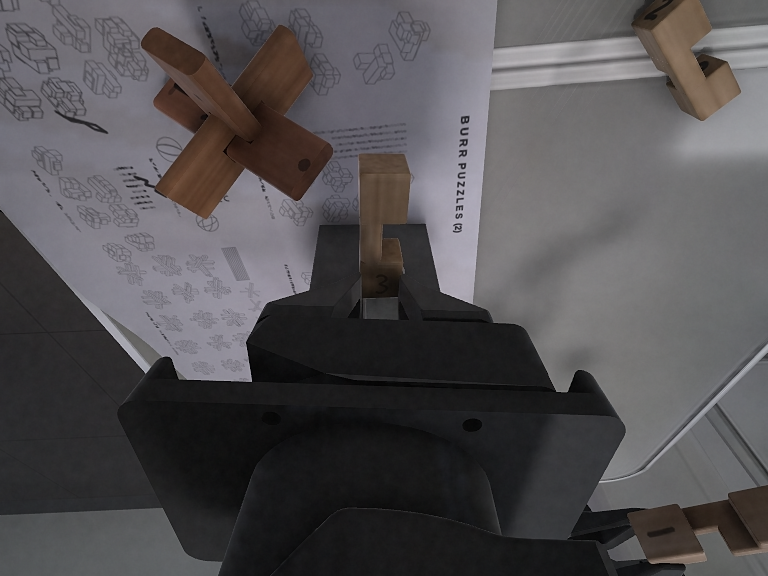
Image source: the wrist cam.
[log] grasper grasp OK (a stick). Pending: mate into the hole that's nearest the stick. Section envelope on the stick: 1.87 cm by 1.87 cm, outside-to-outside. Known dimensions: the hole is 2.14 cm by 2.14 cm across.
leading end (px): (379, 285)
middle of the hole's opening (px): (386, 313)
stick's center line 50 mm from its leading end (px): (382, 191)
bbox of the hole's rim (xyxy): [365, 297, 409, 329]
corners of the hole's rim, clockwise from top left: (365, 298), (406, 297), (409, 328), (365, 329)
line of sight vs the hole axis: 43°
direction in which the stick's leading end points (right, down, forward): [-0.04, 0.74, 0.67]
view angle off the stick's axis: 48°
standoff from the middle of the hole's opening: 14.7 mm
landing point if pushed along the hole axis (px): (379, 306)

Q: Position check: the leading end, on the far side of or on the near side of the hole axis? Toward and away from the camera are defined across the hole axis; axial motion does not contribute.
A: far side

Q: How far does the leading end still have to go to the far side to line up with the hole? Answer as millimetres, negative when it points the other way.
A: -4.5

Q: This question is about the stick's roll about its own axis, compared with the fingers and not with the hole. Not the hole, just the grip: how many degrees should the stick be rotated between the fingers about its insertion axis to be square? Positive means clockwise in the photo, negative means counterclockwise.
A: 6°

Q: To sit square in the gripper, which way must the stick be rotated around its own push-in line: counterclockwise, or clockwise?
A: It must be rotated clockwise, by 6 degrees.

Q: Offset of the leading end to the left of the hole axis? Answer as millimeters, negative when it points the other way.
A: 3.9

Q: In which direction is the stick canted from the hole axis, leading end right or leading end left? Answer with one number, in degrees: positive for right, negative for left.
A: -1

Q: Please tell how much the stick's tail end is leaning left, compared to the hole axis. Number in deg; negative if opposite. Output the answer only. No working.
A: -1

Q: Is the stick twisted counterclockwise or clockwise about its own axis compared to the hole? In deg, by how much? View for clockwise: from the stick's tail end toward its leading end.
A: counterclockwise, 2°

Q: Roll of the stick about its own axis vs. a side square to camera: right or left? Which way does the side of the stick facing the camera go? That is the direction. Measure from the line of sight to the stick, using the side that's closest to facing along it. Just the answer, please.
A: right

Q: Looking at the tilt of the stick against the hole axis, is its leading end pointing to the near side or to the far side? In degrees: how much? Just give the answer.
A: 0°
